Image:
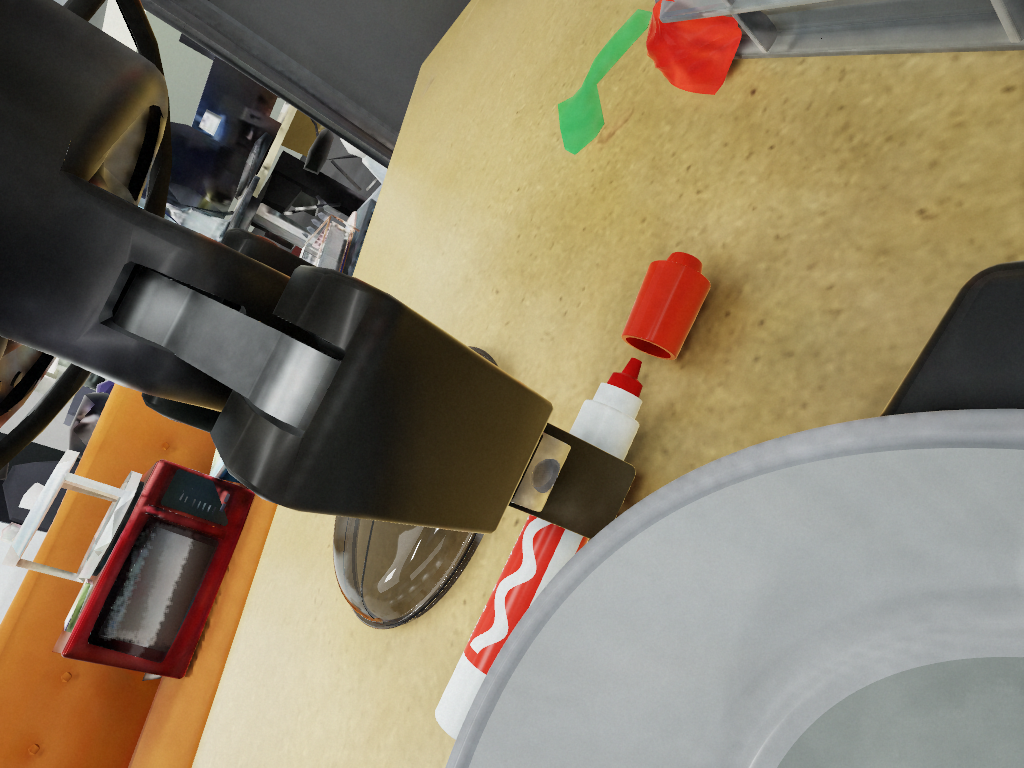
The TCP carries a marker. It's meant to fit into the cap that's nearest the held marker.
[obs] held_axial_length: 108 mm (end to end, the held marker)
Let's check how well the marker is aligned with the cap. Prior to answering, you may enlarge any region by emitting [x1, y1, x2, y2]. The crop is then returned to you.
[540, 290, 720, 470]
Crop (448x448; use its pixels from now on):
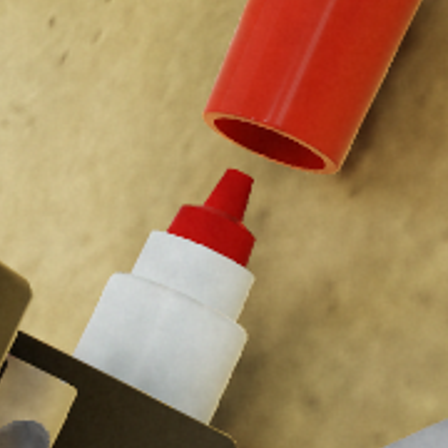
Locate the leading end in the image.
[240, 174]
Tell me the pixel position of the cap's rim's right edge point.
[325, 167]
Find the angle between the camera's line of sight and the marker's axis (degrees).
78°
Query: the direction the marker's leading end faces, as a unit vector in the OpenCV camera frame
[0.43, -0.90, 0.08]
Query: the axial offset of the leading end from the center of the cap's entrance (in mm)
5 mm
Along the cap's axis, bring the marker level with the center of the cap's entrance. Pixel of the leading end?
[257, 135]
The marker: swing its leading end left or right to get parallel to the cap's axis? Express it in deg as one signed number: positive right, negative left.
-1
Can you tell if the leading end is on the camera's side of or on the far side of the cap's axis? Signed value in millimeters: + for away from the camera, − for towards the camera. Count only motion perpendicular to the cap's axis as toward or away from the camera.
-2
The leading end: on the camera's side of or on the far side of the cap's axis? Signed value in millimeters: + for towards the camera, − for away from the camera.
2
